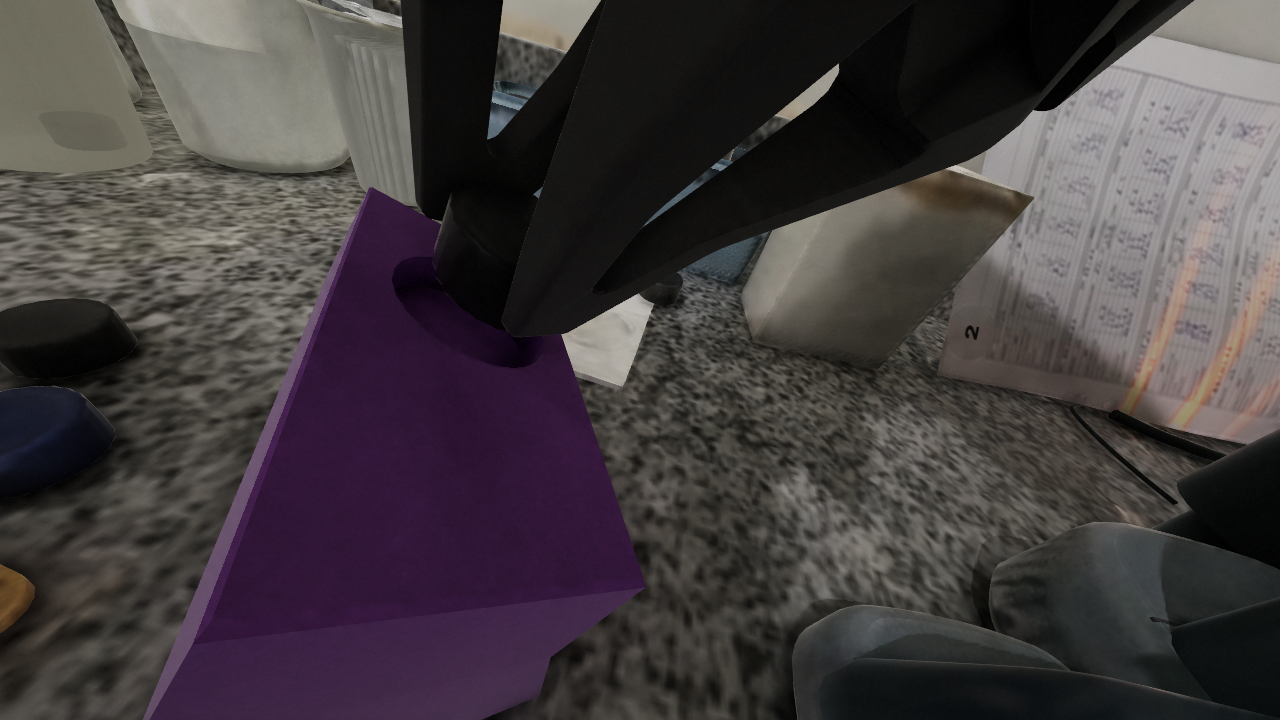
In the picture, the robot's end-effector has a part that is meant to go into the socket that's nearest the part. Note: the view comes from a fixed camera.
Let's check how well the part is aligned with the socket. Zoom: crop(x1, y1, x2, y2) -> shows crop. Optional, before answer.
crop(320, 130, 600, 410)
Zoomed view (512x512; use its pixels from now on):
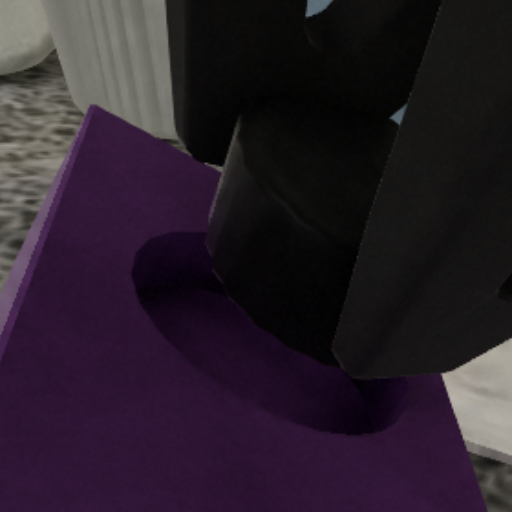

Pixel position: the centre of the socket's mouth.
(287, 328)

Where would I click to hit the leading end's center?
(338, 280)

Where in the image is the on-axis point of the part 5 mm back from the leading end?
(356, 246)

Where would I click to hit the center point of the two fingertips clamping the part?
(319, 262)

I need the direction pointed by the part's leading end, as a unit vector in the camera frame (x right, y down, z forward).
[-0.59, 0.58, 0.56]

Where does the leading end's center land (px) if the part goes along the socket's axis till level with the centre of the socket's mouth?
(301, 332)

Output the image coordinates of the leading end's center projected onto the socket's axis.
(324, 275)

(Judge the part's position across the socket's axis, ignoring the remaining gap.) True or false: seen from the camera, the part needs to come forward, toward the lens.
True

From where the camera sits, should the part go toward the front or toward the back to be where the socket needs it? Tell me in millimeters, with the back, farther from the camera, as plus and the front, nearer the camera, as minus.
-1 mm

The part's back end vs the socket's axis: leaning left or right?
Left

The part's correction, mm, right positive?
-1 mm

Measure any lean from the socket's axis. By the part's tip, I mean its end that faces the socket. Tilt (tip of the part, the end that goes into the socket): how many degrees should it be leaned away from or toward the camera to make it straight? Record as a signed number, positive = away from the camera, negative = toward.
-14°

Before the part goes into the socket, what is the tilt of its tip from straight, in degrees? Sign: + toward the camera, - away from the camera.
-14°

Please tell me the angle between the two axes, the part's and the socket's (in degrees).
15 deg
